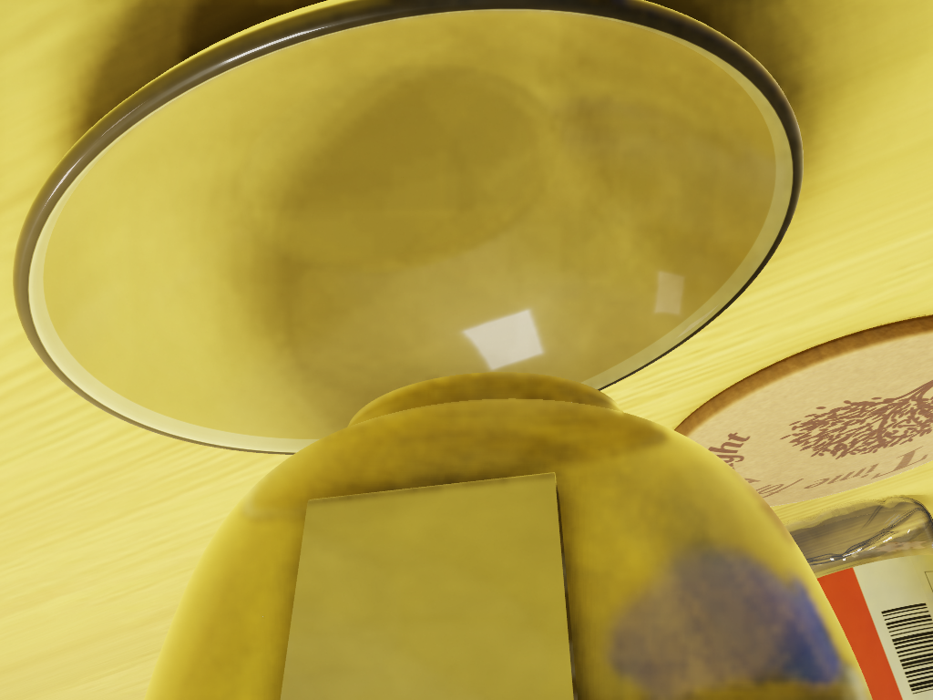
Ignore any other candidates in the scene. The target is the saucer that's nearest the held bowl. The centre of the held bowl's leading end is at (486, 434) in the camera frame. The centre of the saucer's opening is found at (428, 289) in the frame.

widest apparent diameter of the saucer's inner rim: 760 px
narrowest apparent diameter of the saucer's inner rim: 412 px
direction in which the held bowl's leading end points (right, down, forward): [-0.04, -0.88, 0.47]
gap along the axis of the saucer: 19.1 mm
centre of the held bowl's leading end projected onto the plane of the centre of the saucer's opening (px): (455, 298)
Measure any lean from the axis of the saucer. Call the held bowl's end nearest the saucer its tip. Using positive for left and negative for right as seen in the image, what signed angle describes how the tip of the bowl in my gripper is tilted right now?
-9.3°
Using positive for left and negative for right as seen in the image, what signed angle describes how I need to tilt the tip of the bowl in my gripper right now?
9.3°
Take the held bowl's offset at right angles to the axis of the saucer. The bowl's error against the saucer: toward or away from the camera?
Away
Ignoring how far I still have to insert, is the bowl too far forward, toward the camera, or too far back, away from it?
It's too far back.
